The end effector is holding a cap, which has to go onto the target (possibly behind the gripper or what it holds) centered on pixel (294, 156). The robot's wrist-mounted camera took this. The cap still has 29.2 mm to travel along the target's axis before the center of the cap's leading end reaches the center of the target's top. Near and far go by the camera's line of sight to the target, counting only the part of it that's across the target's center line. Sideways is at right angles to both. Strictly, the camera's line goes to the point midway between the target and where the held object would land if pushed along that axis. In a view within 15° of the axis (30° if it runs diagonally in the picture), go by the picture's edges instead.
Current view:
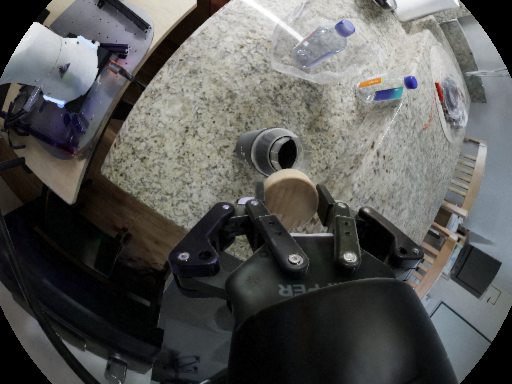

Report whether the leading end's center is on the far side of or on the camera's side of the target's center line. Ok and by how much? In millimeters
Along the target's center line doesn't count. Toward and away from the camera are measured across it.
Camera's side, 4.9 mm
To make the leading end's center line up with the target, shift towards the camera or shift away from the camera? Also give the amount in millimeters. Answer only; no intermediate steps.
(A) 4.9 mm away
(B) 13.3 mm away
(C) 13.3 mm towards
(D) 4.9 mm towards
A
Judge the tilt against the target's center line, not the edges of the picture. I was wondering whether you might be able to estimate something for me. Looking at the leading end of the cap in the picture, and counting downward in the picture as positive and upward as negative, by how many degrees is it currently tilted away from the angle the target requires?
-12°
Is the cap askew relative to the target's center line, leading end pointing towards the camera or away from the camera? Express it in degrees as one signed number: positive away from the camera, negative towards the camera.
10
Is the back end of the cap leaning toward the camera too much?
Yes
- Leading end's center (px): (287, 193)
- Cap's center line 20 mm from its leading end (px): (290, 203)
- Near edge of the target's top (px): (277, 148)
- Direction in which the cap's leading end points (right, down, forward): [0.01, -0.39, 0.92]
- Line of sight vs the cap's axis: 25°
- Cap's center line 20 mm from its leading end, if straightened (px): (296, 200)
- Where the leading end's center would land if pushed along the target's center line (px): (277, 186)
